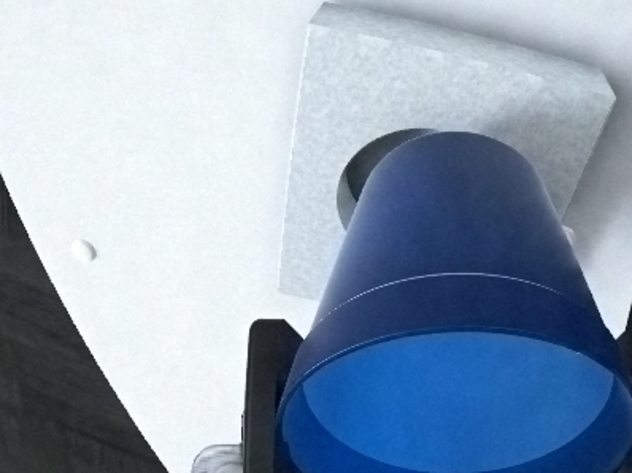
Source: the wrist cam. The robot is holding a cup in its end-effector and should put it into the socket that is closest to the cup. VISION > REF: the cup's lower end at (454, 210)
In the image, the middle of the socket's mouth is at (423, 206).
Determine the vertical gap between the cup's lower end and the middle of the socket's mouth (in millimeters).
24

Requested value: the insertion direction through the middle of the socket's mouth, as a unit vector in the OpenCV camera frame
[0.00, -0.62, 0.79]

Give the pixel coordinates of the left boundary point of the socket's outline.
(336, 202)

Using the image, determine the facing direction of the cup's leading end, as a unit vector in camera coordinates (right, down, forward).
[-0.02, -0.63, 0.78]

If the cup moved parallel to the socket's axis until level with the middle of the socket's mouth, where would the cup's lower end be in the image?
(454, 169)

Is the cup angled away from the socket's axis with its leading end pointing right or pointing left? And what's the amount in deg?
1° left

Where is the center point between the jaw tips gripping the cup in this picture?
(459, 298)

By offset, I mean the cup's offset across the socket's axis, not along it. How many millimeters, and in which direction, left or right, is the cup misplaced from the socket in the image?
10 mm, right

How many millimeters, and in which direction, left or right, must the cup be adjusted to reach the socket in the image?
10 mm, left

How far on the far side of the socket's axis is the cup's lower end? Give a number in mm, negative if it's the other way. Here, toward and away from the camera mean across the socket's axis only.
-16

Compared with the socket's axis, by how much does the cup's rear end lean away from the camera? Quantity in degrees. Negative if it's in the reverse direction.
1

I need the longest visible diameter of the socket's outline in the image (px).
175

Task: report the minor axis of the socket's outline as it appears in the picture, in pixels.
144
